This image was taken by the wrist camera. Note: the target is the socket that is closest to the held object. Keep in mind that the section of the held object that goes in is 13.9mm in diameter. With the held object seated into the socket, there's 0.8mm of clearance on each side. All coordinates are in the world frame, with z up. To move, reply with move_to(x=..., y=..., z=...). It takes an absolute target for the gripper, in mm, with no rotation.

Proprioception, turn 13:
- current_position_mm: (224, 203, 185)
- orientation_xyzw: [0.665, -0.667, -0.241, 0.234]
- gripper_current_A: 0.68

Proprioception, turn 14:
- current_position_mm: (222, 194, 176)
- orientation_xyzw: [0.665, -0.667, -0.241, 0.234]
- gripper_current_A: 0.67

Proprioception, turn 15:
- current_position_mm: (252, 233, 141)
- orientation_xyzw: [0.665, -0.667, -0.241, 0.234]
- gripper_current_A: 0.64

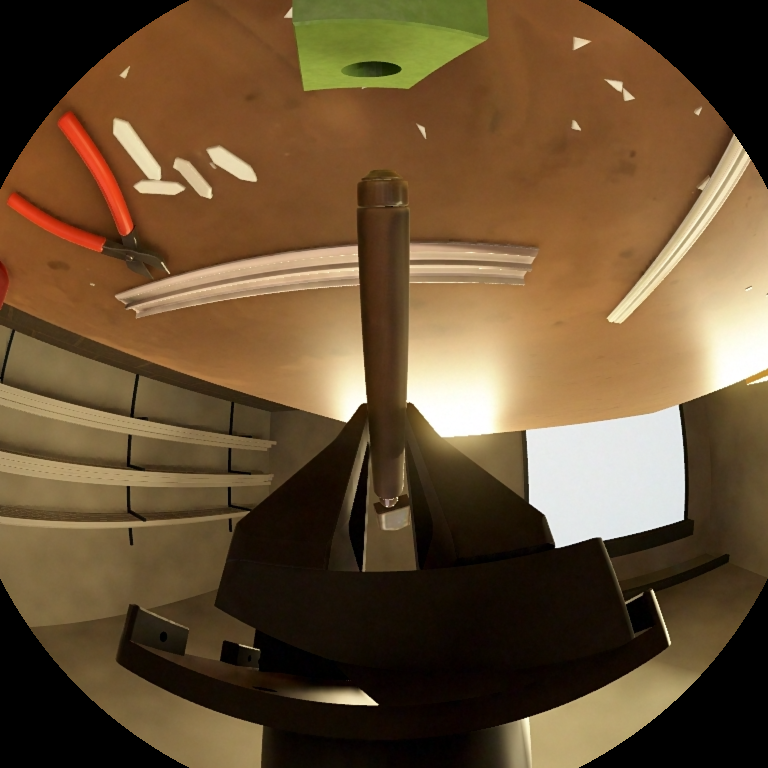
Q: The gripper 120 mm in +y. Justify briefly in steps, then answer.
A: Now at (252, 233, 141)
Move by (0, 120, 0)
x: 252 + 0 = 252
y: 233 + 120 = 353
z: 141 + 0 = 141
Answer: move_to(x=252, y=353, z=141)
